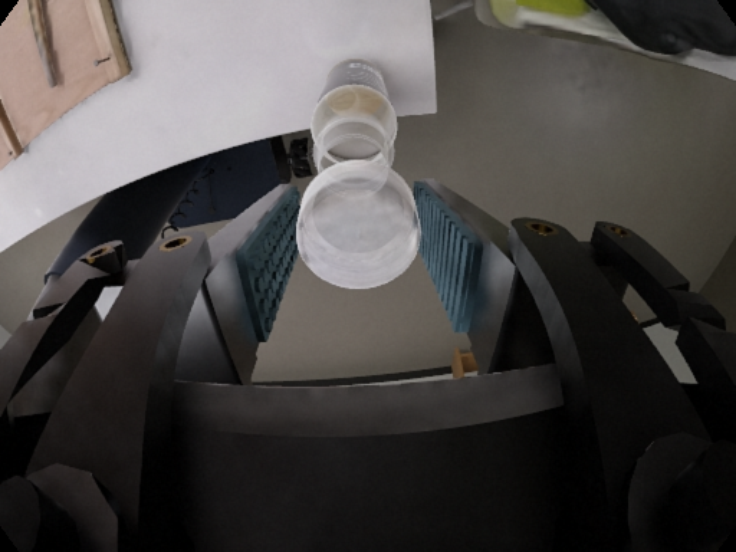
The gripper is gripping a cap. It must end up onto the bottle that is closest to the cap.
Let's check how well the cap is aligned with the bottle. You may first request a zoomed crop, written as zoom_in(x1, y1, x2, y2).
zoom_in(220, 80, 450, 310)
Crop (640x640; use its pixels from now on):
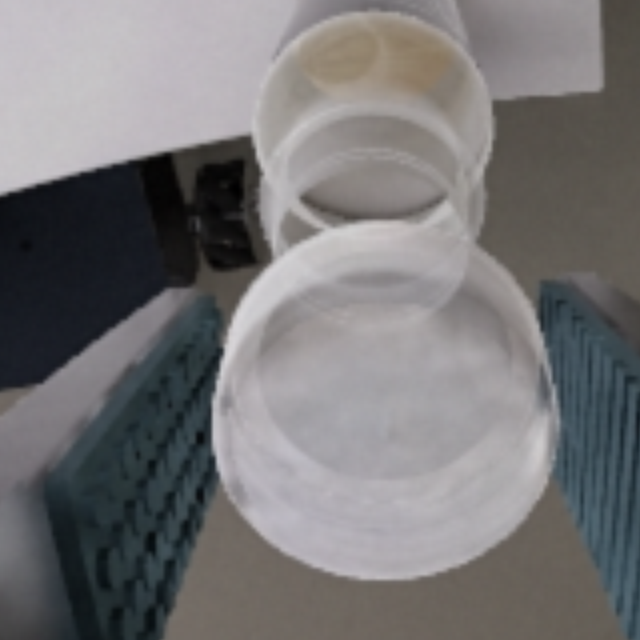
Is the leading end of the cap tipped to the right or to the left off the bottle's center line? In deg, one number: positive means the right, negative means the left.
0.8
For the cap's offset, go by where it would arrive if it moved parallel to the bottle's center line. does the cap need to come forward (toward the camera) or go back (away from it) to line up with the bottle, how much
back, 1.6 mm
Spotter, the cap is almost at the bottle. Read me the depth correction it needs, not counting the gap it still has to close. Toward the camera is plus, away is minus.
-1.6 mm
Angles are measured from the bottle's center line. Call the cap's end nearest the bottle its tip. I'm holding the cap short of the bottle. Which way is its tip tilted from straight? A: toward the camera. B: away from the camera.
B
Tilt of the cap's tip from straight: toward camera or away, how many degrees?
Away, 12.0°
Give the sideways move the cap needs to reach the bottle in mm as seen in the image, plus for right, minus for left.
-1.7 mm
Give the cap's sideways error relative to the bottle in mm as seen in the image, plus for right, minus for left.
+1.7 mm
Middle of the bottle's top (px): [371, 247]
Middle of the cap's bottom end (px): [384, 372]
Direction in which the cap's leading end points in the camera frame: [-0.03, -0.59, 0.80]
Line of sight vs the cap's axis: 24.9 degrees
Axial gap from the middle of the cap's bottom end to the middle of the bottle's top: 37.9 mm
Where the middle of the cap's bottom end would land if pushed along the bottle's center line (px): [381, 238]
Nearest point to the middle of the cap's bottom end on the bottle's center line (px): [372, 381]
